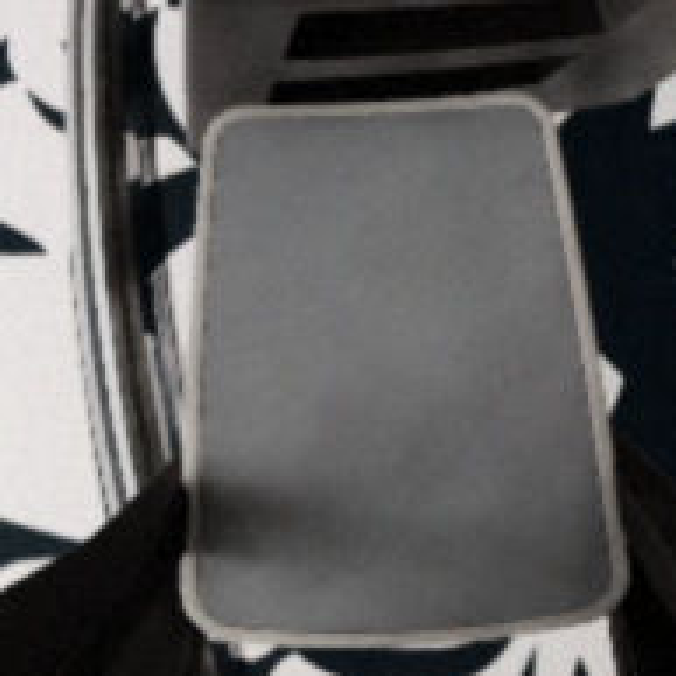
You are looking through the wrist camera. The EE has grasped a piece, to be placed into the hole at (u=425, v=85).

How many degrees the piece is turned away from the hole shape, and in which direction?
15° counterclockwise
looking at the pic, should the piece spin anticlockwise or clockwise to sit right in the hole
clockwise
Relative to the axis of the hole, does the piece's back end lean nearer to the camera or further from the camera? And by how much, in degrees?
Nearer, 15°
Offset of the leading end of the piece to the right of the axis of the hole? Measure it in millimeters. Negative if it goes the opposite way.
-11.2
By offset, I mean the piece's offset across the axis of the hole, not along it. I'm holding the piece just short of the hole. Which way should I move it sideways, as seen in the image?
Right.
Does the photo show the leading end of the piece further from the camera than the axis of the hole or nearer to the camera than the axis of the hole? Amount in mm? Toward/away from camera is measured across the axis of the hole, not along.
Hard to tell from this view: probably between 16.0 mm nearer and 3.0 mm nearer. I'd look again from closer, or from another side.
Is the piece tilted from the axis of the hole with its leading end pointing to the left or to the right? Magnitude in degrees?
Right, 6°
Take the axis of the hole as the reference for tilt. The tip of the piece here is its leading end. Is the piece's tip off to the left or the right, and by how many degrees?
The right, 6°
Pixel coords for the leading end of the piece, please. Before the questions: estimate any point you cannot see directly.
(379, 124)
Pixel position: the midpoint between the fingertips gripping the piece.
(403, 480)
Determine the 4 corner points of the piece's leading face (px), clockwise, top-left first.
(224, 104), (532, 89), (518, 136), (244, 149)
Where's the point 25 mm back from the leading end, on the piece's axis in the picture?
(385, 235)
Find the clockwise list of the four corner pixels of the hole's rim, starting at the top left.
(274, 81), (582, 52), (538, 84), (262, 112)
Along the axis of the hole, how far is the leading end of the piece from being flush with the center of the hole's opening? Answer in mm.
8.3 mm
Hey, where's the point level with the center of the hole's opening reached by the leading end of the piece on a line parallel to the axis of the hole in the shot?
(373, 87)
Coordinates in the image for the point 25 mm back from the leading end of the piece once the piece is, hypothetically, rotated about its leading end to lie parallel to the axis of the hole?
(400, 239)
